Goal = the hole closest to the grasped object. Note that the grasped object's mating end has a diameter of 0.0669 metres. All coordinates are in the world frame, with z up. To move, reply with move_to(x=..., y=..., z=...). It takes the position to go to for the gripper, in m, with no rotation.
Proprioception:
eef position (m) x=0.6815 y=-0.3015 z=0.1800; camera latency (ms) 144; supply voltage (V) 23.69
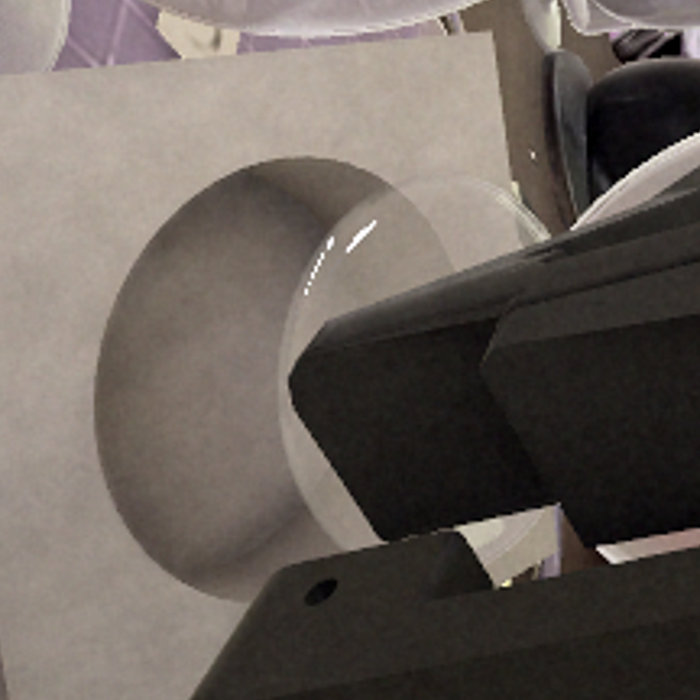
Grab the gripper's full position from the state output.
x=0.6815 y=-0.3015 z=0.1800
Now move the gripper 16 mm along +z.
move_to(x=0.6815, y=-0.3015, z=0.1960)
